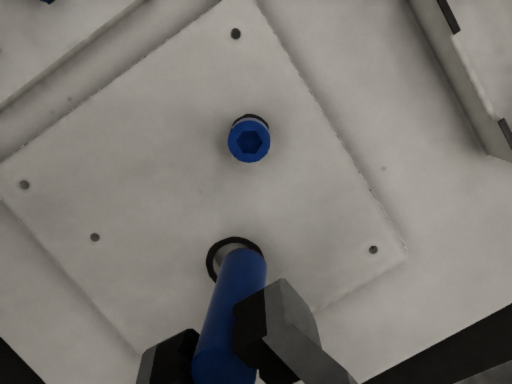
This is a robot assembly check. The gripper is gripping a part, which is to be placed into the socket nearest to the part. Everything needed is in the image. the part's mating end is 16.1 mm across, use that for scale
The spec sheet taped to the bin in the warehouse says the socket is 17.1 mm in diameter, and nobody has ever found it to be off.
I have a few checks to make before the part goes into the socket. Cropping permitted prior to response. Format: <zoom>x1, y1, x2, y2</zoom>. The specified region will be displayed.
<zoom>120, 164, 340, 384</zoom>
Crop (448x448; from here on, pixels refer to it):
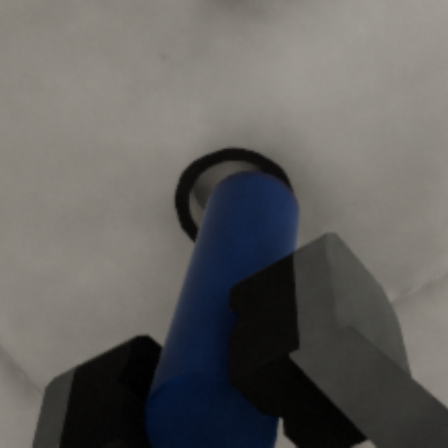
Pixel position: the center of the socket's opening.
(235, 204)
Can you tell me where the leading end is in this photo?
(253, 210)
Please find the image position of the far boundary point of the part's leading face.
(250, 251)
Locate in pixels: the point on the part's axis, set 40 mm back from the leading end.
(218, 369)
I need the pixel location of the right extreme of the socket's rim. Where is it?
(282, 207)
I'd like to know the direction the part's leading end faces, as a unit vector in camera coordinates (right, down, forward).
[0.08, -0.34, 0.94]
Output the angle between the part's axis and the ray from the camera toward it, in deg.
31°
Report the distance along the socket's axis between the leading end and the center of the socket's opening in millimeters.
9.1 mm
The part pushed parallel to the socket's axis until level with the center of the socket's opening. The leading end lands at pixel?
(254, 188)
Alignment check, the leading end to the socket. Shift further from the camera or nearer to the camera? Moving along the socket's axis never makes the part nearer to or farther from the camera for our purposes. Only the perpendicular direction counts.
Further
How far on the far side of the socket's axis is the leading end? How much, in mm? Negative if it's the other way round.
-3.4
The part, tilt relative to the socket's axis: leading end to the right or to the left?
Right
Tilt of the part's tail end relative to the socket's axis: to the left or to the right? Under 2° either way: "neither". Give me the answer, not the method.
Left
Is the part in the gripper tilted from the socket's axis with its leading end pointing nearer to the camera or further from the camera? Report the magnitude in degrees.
Nearer, 4°
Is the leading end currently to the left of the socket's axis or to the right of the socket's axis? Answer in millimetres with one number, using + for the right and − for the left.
+3.2
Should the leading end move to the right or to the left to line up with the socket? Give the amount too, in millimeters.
Left, 3.2 mm
